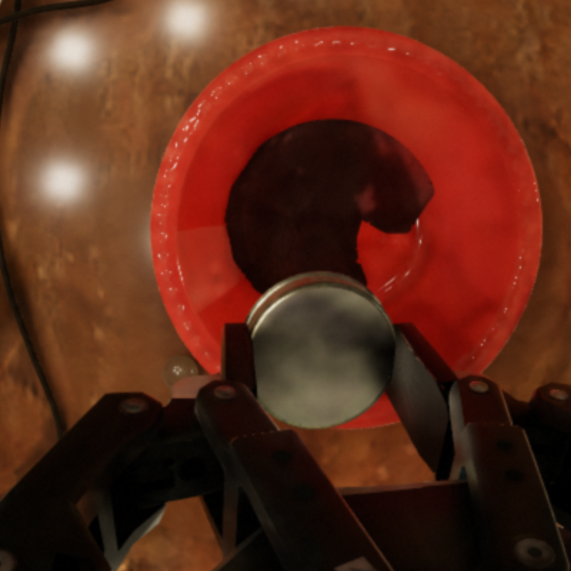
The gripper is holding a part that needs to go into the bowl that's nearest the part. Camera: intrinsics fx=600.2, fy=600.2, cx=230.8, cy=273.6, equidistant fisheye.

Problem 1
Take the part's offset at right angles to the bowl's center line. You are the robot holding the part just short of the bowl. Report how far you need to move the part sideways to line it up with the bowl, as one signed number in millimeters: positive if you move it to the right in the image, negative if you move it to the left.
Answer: +13 mm

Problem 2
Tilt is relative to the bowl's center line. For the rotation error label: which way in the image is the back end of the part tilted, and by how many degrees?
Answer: Right, 9°

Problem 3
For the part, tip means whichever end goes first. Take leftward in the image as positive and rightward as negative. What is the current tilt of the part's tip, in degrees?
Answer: 9°

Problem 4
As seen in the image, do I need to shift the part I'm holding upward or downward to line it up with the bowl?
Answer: upward

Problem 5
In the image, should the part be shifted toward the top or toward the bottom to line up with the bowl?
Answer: Toward the top
